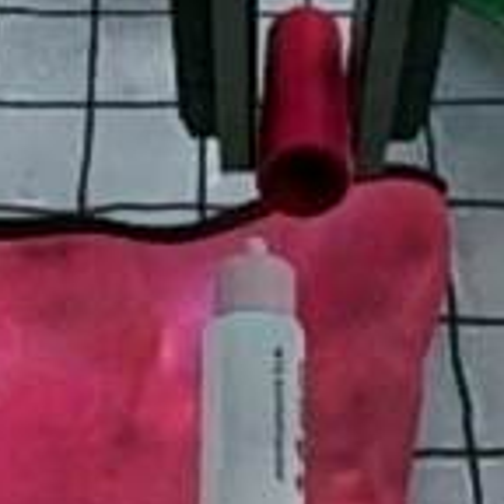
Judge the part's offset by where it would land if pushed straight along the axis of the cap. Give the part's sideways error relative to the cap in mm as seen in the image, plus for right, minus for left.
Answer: -8 mm

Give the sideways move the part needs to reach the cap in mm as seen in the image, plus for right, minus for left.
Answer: +8 mm

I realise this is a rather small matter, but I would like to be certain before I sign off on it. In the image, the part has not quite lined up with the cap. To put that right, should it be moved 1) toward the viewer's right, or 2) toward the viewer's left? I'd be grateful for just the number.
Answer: 1

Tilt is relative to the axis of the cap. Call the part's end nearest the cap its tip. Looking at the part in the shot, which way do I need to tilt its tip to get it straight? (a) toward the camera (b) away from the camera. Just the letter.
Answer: b

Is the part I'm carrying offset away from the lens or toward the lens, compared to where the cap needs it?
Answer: It's offset toward the lens.

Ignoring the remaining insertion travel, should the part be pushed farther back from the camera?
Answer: Yes.

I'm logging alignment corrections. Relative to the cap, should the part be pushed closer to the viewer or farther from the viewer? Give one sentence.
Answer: It should be pushed farther from the viewer.
